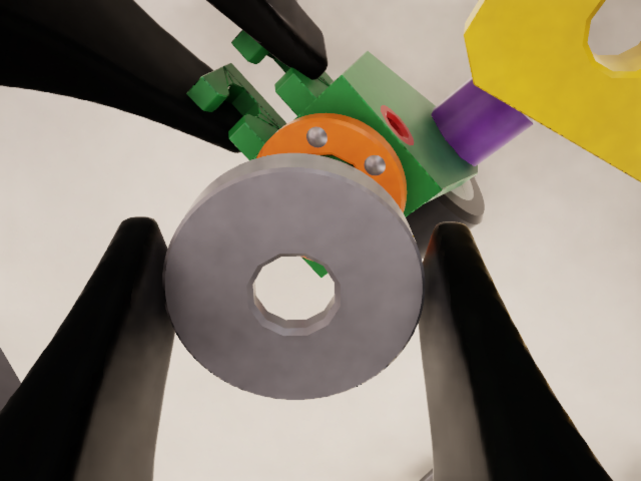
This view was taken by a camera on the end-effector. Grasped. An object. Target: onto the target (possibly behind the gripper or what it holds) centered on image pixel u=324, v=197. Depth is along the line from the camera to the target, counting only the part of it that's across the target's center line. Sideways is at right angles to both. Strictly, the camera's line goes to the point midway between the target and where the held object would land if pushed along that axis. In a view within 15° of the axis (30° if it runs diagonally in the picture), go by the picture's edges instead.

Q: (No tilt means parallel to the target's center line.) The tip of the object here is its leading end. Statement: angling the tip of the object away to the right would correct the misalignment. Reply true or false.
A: true
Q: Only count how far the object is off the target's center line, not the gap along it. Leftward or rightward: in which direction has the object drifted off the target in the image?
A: Rightward
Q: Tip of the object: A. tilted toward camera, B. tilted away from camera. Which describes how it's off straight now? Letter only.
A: B
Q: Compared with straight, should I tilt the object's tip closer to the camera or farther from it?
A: Closer to the camera.
